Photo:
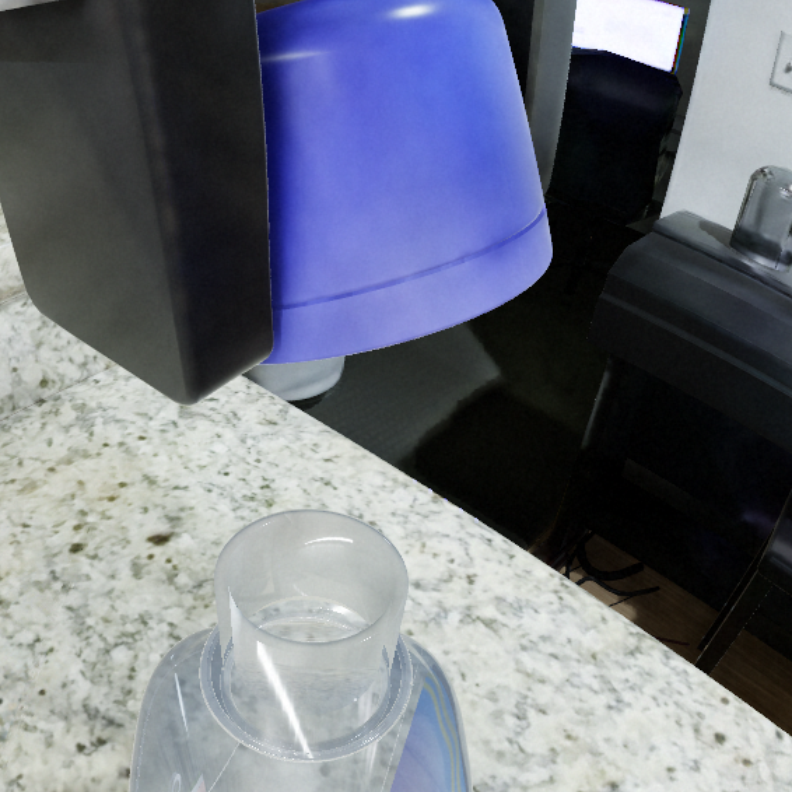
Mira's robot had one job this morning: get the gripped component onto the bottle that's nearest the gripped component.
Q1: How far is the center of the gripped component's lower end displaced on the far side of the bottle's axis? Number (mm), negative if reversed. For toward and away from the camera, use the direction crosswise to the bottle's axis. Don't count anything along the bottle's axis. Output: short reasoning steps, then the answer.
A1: Leading end at (366, 278), bottle at (311, 574)
Gap along the axis ≈ 43.6 mm
Pushed straight on, it lands at (334, 614)
Its miss has a component of 38.3 px closer to the camera
Scale that way ≈ 6.04 px/mm
Offset = 38.3 / 6.04 = 6.3 mm
Answer: -6.3
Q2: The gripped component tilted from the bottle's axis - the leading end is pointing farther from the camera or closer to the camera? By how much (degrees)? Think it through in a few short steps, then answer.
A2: If it were straight, the gripped component would be seen about 66° from end-on
It's seen about 72° from end-on
Its top leans 72 - 66 = 6° farther from the camera, so its leading end points closer to the camera
Answer: closer, 6°
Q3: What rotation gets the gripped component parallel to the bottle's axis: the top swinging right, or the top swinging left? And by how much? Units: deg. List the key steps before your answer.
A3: Leading end at (366, 278)
20 mm back along its center line: (296, 45)
If it were straight, that would be at (387, 38)
The difference has a component of 91.7 px left
At about 13.96 px/mm, that's 91.7 / 13.96 = 6.6 mm
Its top leans asin(6.6 / 20) = 19° that way, so its leading end points right
Answer: right, 19°
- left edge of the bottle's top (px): (214, 567)
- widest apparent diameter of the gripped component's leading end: 372 px
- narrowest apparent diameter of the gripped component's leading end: 117 px
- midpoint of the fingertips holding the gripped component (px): (320, 241)
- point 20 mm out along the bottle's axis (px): (318, 452)
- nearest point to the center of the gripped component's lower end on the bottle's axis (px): (330, 248)
